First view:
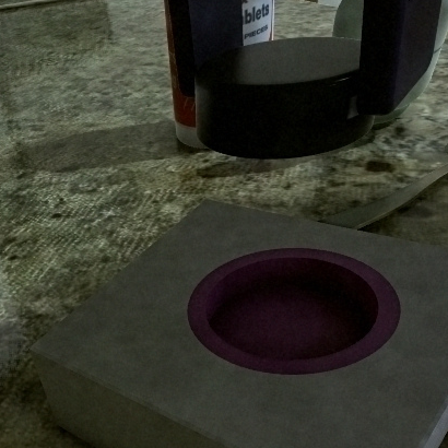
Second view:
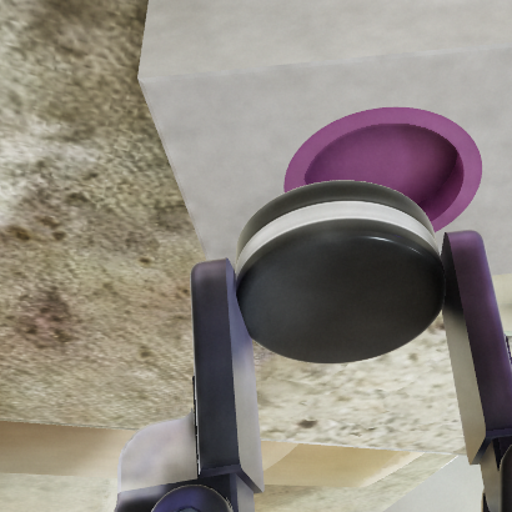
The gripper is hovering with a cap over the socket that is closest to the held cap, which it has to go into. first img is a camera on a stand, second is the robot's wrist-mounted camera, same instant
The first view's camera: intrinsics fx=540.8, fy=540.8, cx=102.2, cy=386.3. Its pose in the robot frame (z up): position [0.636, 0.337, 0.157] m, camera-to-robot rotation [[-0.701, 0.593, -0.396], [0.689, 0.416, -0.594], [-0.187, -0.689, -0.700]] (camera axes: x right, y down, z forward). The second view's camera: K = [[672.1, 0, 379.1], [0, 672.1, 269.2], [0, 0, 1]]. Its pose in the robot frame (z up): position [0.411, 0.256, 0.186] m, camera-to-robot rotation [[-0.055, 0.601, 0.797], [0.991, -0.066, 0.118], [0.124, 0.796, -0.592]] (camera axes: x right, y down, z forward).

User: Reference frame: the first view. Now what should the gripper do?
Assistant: Tilt the cap's tail end 2° left and 3° to the near side, pivoting on its leading end. Move the cap 3.9 mm right and 23.1 mm to the near side. Then push it straight in.
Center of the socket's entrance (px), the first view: (288, 303)
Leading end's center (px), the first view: (281, 126)
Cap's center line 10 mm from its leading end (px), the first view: (284, 80)
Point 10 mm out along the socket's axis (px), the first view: (290, 270)
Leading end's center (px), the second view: (336, 253)
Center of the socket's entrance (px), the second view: (384, 185)
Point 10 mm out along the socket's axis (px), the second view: (389, 215)
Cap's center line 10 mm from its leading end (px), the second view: (341, 291)
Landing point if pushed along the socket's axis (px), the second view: (323, 135)
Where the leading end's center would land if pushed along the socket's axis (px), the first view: (275, 252)
